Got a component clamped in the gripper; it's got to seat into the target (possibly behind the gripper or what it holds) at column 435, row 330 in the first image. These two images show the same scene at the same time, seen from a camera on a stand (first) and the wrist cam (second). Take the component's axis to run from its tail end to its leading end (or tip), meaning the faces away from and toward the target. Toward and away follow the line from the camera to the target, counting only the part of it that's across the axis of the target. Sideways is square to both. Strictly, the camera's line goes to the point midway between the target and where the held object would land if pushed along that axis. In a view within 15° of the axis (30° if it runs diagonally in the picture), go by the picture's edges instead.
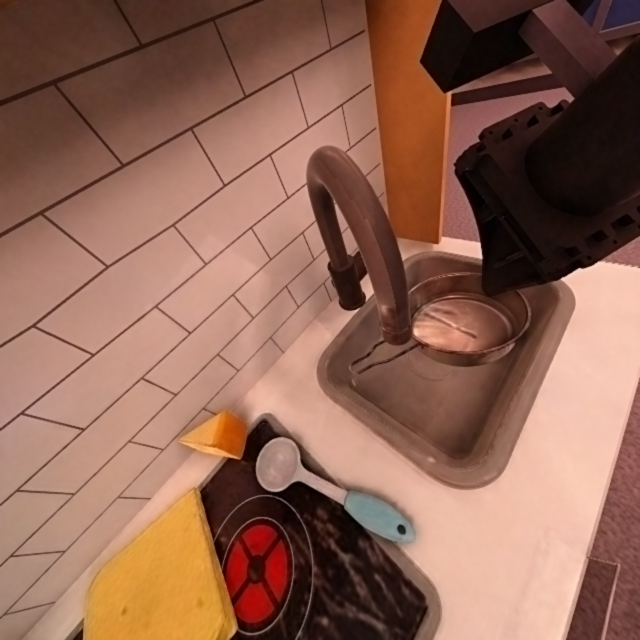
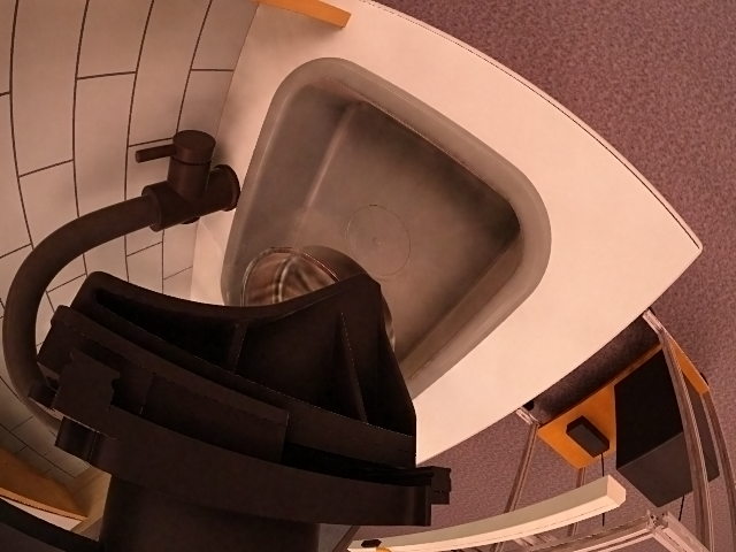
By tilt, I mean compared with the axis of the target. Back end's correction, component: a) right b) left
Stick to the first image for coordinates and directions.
a
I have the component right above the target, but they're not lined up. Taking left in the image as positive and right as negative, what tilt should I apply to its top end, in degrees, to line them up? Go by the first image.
-3°
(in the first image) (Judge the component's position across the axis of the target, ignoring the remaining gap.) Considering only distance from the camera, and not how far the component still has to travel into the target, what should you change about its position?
Move it farther from the camera
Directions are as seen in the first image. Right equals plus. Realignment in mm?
-19.2 mm
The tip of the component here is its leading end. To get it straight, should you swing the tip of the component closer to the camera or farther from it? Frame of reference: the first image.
farther
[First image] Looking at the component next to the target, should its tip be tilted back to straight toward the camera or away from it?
Its tip should be tilted back away from the camera.
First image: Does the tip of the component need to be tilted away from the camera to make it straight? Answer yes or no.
yes
